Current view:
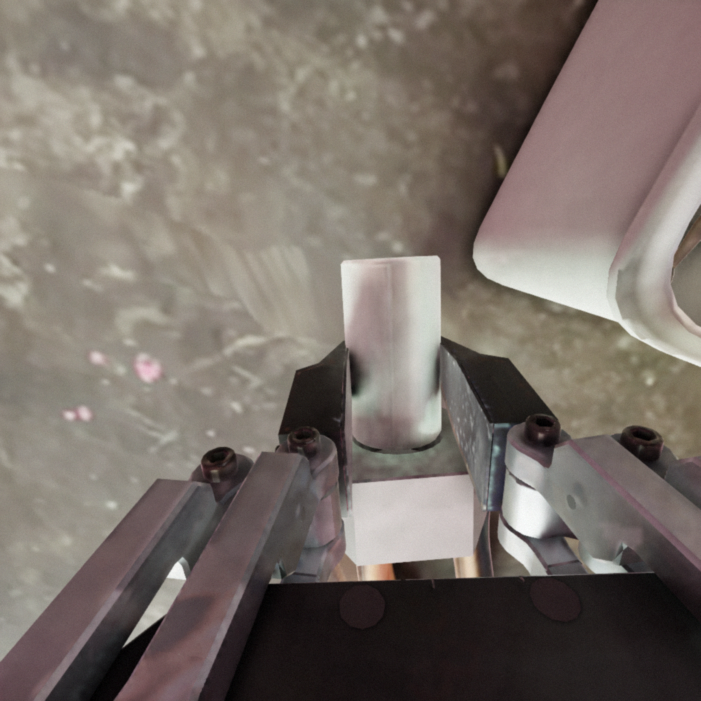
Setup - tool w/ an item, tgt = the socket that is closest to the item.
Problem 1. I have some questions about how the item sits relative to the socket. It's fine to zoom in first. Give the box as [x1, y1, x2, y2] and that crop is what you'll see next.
[230, 190, 550, 510]
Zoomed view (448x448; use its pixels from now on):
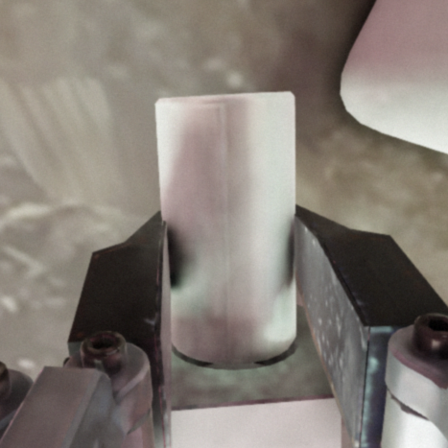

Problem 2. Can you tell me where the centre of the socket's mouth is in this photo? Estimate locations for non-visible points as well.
(233, 340)

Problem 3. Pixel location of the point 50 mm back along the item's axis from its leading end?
(224, 103)

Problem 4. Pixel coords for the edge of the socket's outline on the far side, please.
(232, 316)

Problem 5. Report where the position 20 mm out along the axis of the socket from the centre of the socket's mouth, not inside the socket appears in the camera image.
(230, 253)

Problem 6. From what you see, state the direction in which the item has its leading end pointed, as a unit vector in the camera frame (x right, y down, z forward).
[0.05, 0.97, 0.22]

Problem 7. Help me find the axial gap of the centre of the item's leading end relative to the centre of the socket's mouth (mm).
1 mm

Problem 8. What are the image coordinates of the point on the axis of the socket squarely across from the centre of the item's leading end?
(233, 334)

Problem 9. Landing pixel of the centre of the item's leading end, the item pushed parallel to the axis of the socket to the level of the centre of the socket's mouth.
(232, 343)

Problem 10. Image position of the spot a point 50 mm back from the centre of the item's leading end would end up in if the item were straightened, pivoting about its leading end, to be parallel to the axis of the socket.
(222, 104)

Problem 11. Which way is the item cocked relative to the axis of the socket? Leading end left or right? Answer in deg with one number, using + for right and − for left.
0

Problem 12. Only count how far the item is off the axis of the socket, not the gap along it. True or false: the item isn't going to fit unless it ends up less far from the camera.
False

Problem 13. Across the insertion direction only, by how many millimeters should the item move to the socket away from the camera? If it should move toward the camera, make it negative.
+2 mm

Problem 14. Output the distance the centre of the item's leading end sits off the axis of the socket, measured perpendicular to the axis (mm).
2 mm
